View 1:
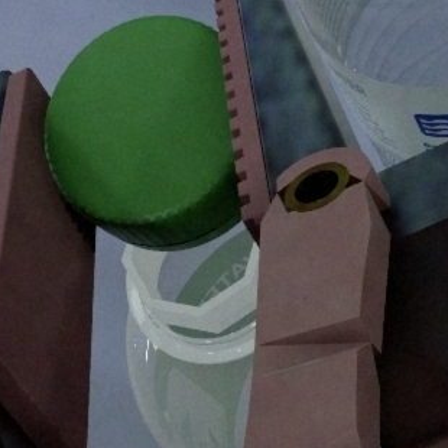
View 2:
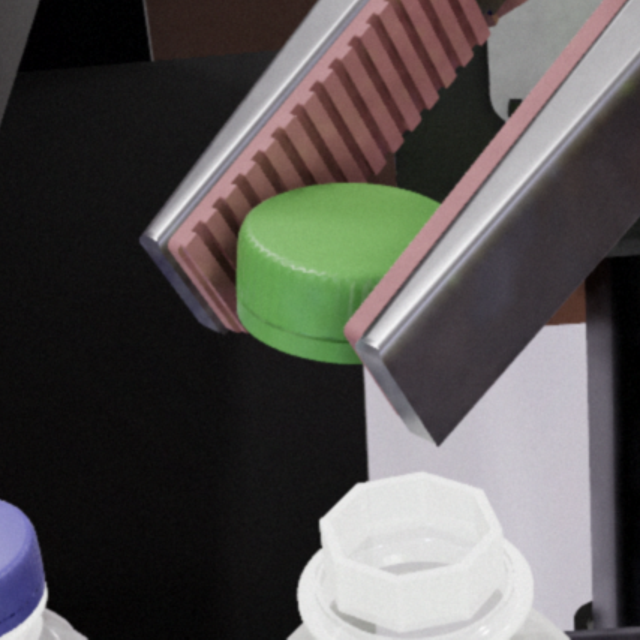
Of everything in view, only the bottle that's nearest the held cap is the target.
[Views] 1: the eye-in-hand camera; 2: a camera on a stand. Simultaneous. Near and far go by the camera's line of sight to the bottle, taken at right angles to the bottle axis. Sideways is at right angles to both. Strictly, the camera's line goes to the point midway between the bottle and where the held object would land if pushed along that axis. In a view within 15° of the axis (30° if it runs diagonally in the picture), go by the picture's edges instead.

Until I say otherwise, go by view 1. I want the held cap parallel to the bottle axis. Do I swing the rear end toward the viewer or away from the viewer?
away

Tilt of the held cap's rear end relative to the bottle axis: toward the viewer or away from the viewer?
toward

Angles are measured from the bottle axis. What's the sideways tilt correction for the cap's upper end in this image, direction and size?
Right, 5°

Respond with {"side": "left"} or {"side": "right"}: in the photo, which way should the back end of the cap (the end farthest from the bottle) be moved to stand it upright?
{"side": "right"}

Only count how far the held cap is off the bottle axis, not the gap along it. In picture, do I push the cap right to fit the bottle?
No
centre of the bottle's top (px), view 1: (193, 242)
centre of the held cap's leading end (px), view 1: (176, 144)
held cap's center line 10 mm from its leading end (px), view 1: (147, 119)
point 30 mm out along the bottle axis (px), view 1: (112, 159)
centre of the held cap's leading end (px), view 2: (351, 308)
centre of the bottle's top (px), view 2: (409, 525)
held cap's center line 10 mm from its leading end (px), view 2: (354, 237)
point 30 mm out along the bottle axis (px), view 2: (394, 328)
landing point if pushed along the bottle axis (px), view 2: (368, 495)
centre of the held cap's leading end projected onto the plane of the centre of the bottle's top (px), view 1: (247, 227)
